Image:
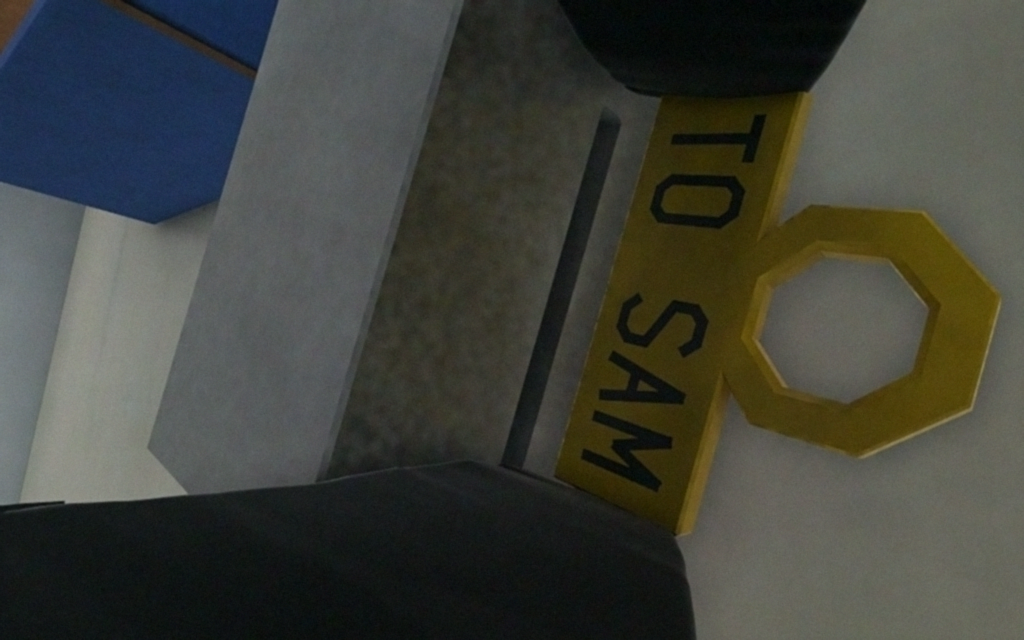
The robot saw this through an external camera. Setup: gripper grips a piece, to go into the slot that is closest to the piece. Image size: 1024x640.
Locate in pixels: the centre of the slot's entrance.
(561, 294)

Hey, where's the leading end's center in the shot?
(614, 285)

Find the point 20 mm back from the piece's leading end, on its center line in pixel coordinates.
(777, 315)

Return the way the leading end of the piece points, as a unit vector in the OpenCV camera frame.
[-0.73, -0.20, 0.66]

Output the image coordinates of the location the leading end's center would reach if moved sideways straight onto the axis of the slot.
(607, 304)

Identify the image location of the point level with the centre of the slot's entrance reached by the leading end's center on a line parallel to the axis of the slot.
(567, 276)

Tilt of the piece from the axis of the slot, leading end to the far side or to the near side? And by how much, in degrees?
0°

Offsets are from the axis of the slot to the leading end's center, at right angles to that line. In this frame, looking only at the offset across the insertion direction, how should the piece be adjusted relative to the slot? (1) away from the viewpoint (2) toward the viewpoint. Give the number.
2
